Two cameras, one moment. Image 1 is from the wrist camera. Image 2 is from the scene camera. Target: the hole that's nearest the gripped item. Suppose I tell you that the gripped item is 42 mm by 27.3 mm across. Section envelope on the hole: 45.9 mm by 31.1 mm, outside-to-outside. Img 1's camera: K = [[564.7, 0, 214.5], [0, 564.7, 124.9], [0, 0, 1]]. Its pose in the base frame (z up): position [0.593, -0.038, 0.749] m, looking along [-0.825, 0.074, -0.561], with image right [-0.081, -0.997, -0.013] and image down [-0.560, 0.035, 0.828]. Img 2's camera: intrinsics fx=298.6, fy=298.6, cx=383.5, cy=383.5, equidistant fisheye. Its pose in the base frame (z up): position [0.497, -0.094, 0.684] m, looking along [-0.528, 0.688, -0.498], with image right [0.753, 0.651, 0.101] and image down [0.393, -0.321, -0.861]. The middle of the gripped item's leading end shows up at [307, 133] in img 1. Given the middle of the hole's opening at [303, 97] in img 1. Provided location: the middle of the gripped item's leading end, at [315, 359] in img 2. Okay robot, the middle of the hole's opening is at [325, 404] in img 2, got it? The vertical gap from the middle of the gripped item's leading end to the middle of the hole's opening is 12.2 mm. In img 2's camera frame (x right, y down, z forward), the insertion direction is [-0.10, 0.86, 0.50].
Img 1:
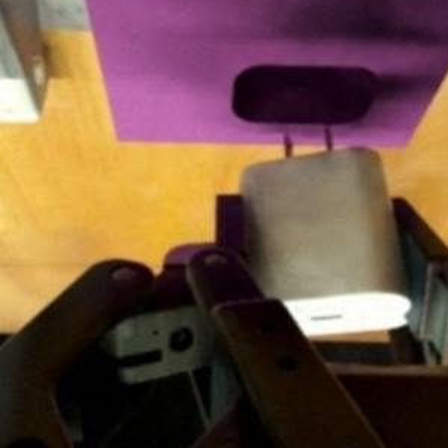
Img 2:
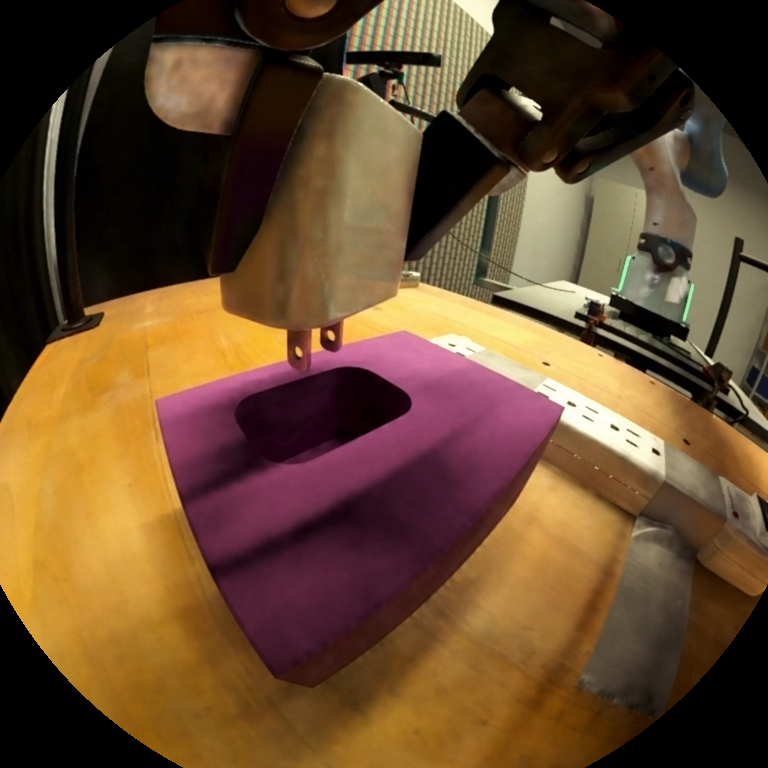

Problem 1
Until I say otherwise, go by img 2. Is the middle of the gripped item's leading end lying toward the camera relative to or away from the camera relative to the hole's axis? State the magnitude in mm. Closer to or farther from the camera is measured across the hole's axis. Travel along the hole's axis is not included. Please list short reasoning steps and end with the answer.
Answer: Img 2: leading end at [315, 359], hole at [325, 404]
Img 1: leading end at [307, 133], hole at [303, 97]
Let g be the gap along the axis, d the offset away from img 2's camera, and s the offset to the right in img 2
s ≈ -2.4 mm
In img 2 it looks 11.2 mm out along the axis: 0.83 g + 0.56 d + 0.01 s = 11.2
In img 1 it looks 0.3 mm across the axis (right is positive): -0.7 d - 0.72 s = 0.3
Solving: g = 12.1 mm, d = 2.0 mm
Final answer: 2.0 mm away
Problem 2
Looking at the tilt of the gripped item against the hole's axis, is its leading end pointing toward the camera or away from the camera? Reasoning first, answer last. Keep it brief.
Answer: If it were straight, the gripped item would be seen about 64° from end-on
It's seen about 62° from end-on
Its tail end leans 64 - 62 = 2° toward the camera, so its leading end points away from the camera
Final answer: Away
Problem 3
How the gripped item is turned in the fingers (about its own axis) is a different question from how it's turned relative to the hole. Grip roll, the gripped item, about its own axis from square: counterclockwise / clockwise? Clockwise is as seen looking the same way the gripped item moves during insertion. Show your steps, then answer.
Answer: Across its leading end, its midline runs from [306, 355] to [325, 362]
Square in the fingers, that would run from [309, 354] to [322, 364]
So it's rolled about 20° counterclockwise
Final answer: Counterclockwise
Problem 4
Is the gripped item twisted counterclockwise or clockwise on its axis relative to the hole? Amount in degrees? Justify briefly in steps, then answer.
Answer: Across its leading end, its midline runs from [306, 355] to [325, 362]
Matched to the hole, that would run from [309, 354] to [322, 364]
So it's rolled about 20° counterclockwise
Final answer: 20° counterclockwise
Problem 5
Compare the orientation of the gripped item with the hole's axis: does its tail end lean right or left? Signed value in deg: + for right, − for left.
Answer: 1
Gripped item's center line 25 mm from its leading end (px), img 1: [314, 204]
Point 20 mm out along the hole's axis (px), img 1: [308, 149]
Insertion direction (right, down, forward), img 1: [0.01, -0.83, 0.56]
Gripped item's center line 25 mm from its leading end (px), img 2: [320, 257]
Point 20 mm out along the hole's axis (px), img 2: [325, 332]
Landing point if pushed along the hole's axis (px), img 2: [316, 399]
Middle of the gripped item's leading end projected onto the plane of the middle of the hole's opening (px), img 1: [304, 102]
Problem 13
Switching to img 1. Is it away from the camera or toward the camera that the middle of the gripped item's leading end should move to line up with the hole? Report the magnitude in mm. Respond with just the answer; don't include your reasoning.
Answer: 3.2 mm toward
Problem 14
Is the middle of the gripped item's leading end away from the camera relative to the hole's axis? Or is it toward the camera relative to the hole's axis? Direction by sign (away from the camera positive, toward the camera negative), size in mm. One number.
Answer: 3.2
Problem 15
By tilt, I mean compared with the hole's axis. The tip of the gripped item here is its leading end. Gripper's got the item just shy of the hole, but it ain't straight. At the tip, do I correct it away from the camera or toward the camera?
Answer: Toward
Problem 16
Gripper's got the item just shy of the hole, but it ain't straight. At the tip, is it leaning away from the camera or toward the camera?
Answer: Away
